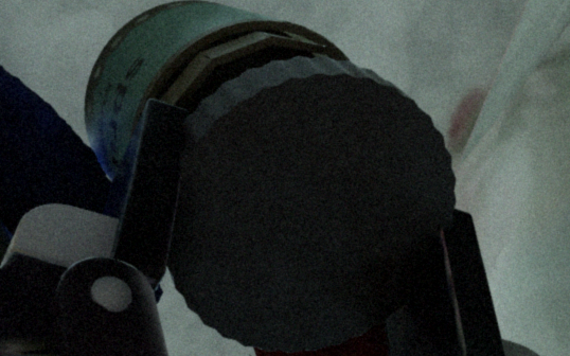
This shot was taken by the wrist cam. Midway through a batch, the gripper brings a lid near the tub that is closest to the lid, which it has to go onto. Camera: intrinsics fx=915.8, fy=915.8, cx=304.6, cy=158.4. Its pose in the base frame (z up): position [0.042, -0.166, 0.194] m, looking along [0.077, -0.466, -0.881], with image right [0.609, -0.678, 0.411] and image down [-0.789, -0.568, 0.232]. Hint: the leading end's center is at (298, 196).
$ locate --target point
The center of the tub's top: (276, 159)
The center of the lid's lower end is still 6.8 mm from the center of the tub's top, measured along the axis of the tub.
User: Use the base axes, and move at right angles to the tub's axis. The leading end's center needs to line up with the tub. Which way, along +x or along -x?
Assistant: +x

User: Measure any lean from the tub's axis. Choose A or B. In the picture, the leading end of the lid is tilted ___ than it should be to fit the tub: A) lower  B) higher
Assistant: B

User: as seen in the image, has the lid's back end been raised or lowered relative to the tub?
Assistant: it's been lowered.

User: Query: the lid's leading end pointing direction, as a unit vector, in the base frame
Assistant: [0.18, 0.01, -0.98]

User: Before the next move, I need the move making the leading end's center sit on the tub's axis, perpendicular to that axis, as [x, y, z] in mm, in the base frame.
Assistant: [2.9, 4.0, 0.0]

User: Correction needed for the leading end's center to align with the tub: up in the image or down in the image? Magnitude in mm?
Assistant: 4.8 mm up

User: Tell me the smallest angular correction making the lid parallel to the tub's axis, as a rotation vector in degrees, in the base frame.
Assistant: [0, 10, 0]

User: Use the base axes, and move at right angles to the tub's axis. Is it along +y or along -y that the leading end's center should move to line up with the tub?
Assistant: +y

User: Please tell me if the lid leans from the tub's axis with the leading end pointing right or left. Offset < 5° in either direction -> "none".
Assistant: Right

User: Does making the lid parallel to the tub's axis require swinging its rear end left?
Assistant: No
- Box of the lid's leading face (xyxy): [153, 55, 431, 321]
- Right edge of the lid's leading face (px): (431, 185)
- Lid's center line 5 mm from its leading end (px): (307, 208)
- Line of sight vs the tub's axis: 27°
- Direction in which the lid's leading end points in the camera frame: [-0.30, -0.37, 0.88]
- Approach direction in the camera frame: [-0.41, -0.23, 0.88]
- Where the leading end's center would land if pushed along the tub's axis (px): (282, 185)
